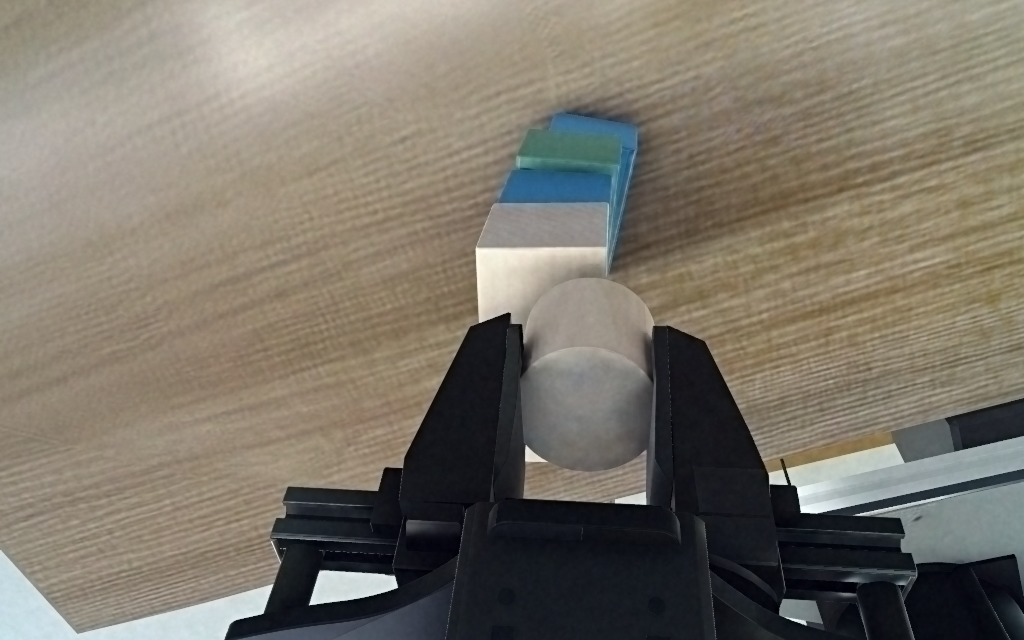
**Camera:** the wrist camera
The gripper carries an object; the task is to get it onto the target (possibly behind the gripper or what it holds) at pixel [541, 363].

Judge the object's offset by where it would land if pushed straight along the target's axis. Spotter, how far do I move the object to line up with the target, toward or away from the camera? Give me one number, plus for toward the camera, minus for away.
-13.0 mm

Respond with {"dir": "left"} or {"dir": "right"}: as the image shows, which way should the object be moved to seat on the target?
{"dir": "left"}

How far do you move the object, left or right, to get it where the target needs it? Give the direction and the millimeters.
10.5 mm left
